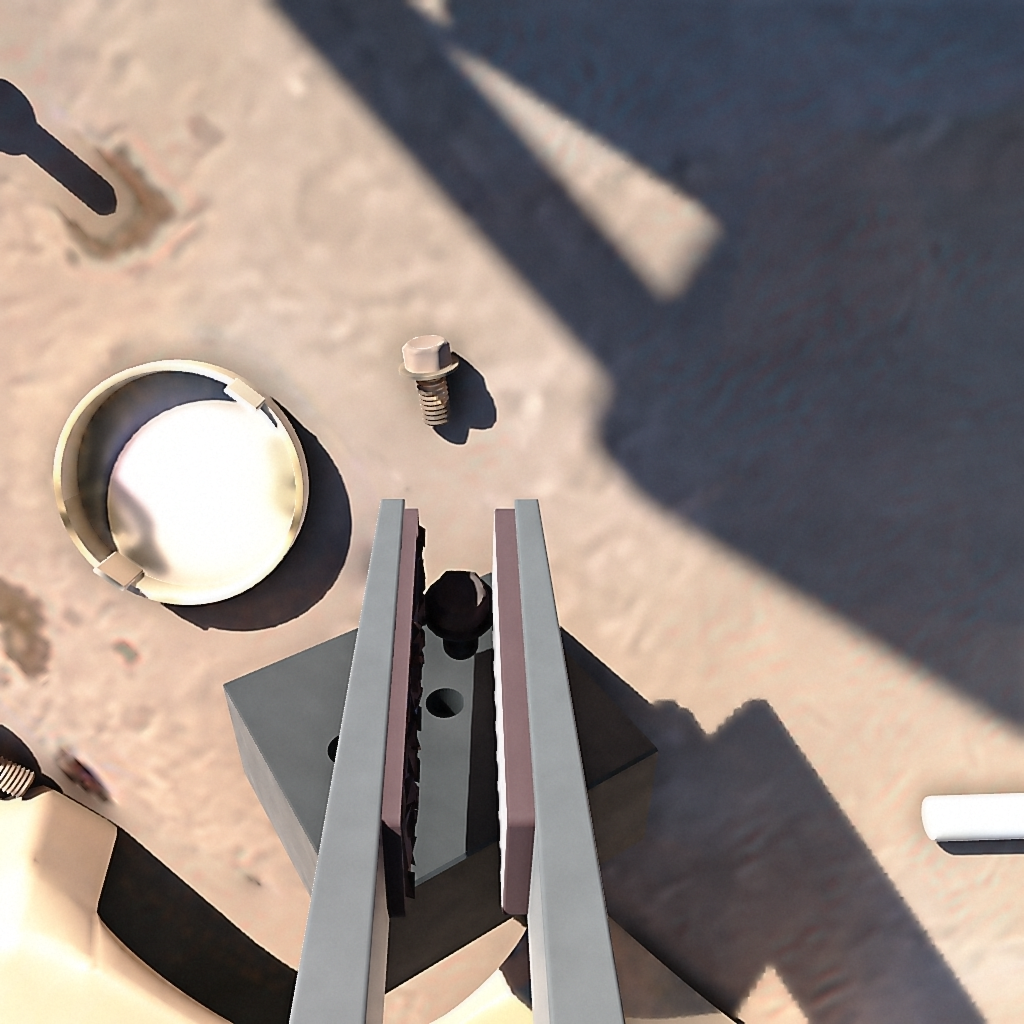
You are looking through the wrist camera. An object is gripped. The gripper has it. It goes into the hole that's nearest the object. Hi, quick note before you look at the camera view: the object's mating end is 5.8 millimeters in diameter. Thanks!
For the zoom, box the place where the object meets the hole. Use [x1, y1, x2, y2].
[370, 500, 640, 770]
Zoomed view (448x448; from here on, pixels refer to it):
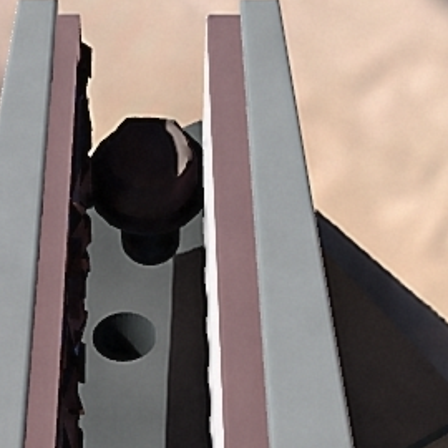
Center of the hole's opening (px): (124, 336)
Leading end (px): (150, 241)
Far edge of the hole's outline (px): (123, 312)
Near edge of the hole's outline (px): (125, 361)
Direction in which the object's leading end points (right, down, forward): [-0.03, 0.55, 0.83]
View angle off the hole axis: 41 deg
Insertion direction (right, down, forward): [-0.01, 0.79, 0.62]
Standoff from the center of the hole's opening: 10.2 mm
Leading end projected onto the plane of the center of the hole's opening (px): (152, 311)
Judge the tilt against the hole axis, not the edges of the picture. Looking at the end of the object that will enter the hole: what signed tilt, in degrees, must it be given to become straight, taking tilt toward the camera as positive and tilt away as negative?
19°
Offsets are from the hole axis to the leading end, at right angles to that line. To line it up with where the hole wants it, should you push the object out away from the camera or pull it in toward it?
Pull in
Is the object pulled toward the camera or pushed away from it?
pushed
